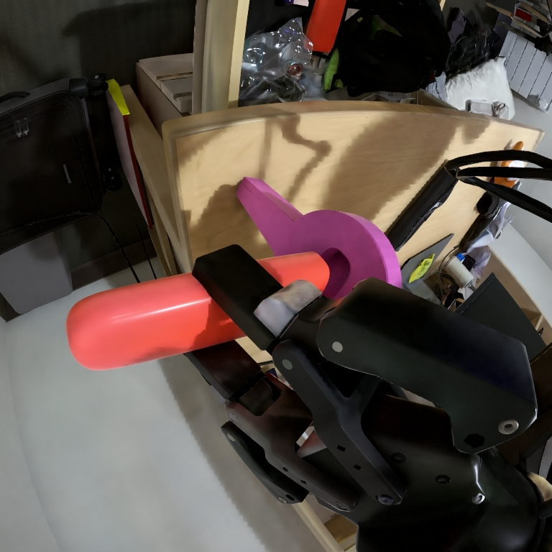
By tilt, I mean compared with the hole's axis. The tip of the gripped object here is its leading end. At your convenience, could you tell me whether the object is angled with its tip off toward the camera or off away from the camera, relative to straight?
Toward

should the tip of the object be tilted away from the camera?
yes

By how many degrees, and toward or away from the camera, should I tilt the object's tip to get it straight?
4 degrees, away from the camera.

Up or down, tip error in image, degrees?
Up 3°

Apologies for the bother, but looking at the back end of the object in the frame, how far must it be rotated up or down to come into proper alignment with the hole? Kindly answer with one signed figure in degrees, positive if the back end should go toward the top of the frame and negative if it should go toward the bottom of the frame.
+3°

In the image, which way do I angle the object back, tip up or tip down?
Tip down

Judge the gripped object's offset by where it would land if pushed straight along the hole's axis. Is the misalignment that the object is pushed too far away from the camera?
Yes

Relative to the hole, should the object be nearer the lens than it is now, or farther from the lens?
Nearer

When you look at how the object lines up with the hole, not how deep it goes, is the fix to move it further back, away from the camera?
No
